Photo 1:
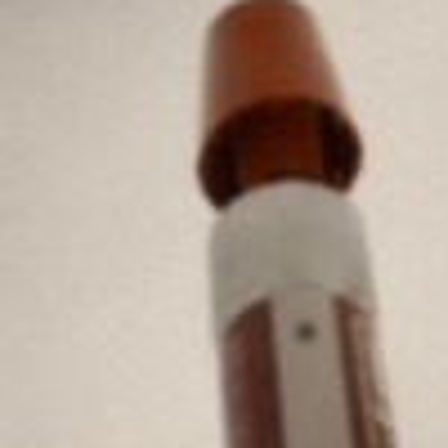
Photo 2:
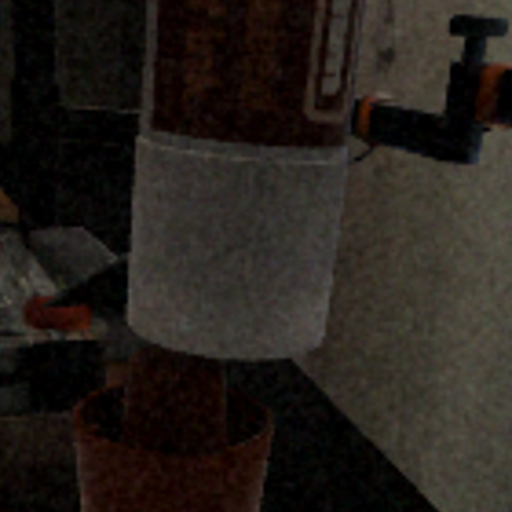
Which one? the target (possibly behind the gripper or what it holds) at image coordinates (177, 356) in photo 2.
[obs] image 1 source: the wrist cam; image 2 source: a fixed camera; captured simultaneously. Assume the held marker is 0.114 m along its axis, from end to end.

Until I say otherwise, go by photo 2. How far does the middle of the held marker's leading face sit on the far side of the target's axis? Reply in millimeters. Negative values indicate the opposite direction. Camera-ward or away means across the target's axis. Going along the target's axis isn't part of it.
1
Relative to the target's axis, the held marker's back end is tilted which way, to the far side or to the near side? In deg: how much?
1° to the near side
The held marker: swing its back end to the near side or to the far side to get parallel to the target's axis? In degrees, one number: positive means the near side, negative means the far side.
-1
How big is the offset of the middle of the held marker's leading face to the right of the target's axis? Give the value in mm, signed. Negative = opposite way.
4
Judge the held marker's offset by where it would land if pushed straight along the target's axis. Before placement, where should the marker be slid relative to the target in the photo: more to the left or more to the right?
It should be slid more to the left.
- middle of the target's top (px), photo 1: (284, 196)
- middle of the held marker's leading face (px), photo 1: (285, 241)
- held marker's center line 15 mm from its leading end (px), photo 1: (296, 336)
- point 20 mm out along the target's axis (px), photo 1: (302, 318)
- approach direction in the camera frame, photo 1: [0.00, -0.77, 0.64]
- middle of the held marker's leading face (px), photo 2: (225, 328)
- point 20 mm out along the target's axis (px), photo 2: (187, 127)
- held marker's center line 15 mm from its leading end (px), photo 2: (241, 159)
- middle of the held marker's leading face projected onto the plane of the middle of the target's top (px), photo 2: (223, 356)
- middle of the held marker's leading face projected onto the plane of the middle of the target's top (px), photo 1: (283, 226)
